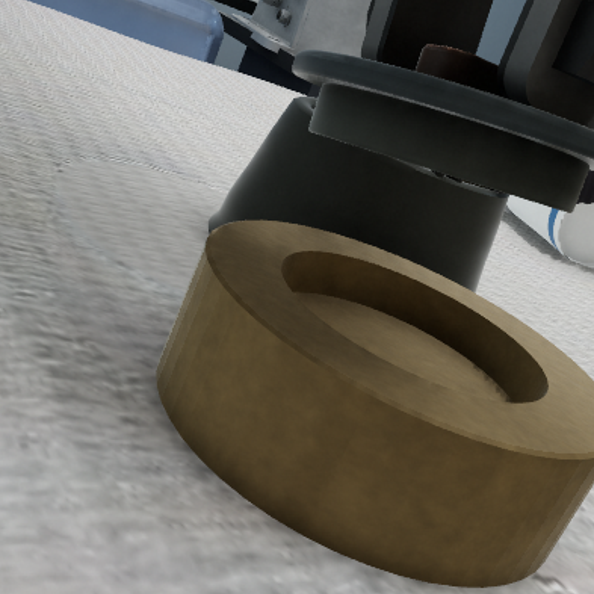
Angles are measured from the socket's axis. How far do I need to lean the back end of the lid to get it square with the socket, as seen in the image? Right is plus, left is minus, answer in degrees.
7.3°

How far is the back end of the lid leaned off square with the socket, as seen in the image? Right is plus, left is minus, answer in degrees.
-7.3°

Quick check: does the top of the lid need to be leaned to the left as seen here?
No.

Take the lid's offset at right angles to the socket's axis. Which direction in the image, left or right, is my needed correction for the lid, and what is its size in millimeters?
Right, 9.0 mm

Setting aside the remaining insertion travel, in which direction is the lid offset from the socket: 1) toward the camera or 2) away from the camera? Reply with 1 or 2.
1

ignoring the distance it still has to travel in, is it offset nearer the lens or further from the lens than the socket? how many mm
nearer the lens, 33.1 mm

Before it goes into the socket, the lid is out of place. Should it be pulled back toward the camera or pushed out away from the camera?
Pushed out

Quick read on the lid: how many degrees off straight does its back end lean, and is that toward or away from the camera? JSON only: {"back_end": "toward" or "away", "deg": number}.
{"back_end": "away", "deg": 7.6}

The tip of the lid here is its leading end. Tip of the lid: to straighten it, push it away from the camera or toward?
Away
